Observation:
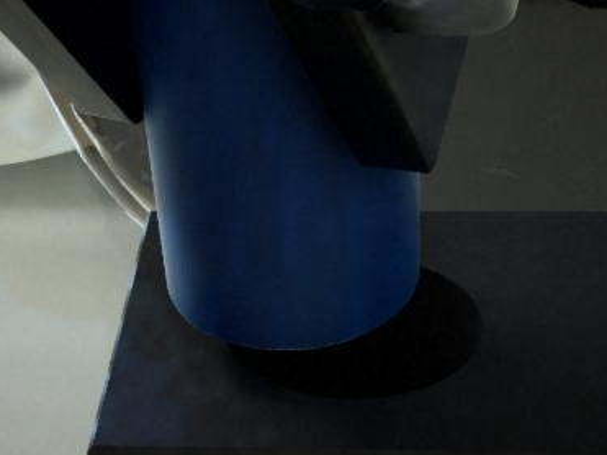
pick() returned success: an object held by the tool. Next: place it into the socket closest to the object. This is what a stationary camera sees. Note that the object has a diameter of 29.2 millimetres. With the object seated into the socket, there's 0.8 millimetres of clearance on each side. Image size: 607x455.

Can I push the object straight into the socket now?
Not yet. Swing the object's back end 4.1° away from the camera, pivoting on its leading end. Shift the object 7.0 mm right and 1.7 mm away from the camera. Then guide it straight in.
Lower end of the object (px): (292, 273)
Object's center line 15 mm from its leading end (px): (285, 161)
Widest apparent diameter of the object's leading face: 252 px
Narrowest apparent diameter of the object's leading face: 147 px
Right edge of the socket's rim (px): (483, 320)
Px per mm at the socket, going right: 8.4
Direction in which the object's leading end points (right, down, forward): [0.07, 0.78, 0.62]
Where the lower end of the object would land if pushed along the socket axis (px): (293, 330)
